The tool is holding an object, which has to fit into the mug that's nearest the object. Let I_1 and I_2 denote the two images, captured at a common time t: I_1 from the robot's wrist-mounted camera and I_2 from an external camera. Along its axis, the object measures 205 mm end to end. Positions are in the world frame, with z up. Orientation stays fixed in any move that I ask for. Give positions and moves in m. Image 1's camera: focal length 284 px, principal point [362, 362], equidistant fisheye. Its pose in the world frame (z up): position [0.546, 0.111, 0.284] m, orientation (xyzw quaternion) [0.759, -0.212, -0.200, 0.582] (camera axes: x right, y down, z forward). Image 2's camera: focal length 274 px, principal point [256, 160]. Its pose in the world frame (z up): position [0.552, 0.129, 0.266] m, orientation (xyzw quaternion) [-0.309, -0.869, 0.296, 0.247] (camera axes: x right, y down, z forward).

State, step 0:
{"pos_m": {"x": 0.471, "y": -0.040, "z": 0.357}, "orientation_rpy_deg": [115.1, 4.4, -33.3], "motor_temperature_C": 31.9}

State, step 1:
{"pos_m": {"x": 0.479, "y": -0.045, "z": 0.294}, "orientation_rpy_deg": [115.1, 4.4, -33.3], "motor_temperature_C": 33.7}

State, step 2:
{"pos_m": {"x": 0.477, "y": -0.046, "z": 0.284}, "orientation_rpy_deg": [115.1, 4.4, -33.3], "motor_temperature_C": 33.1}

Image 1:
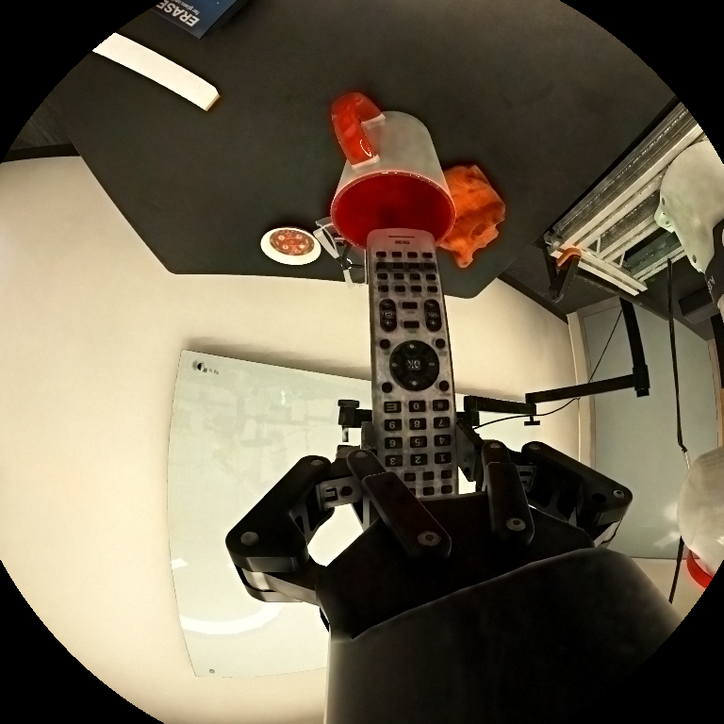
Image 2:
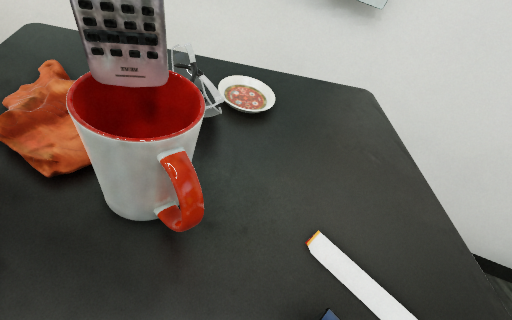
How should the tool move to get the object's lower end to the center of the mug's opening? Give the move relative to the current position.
{"x": 0.000, "y": 0.009, "z": -0.006}

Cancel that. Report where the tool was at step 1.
{"x": 0.479, "y": -0.045, "z": 0.294}

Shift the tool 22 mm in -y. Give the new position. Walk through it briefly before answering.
Now at {"x": 0.477, "y": -0.046, "z": 0.284}
Move by {"x": 0.000, "y": -0.022, "z": 0.000}
x: 0.477 + 0.000 = 0.477
y: -0.046 - 0.022 = -0.068
z: 0.284 + 0.000 = 0.284
=> {"x": 0.477, "y": -0.068, "z": 0.284}
